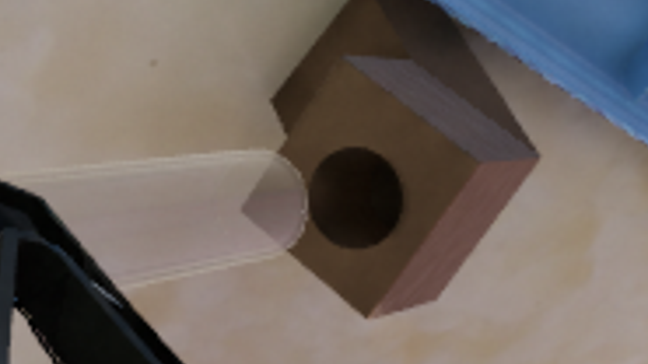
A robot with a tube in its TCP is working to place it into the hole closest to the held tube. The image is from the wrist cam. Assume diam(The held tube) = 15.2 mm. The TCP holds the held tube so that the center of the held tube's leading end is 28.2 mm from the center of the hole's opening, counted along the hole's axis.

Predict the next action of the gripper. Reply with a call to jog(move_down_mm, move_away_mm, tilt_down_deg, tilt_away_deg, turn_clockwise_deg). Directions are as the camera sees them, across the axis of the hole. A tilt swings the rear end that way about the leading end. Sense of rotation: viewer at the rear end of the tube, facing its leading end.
jog(0.8, -1.6, -1, 0, 0)
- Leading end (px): [259, 203]
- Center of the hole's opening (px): [354, 198]
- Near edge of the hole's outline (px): [402, 192]
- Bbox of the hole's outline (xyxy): [307, 146, 402, 249]
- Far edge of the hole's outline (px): [308, 203]
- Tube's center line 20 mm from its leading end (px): [185, 215]
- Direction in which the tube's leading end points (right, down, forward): [0.53, -0.08, 0.84]
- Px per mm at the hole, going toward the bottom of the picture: 6.5
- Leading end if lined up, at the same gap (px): [270, 208]
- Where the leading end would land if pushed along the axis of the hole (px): [344, 194]
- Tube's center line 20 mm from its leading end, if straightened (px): [185, 212]
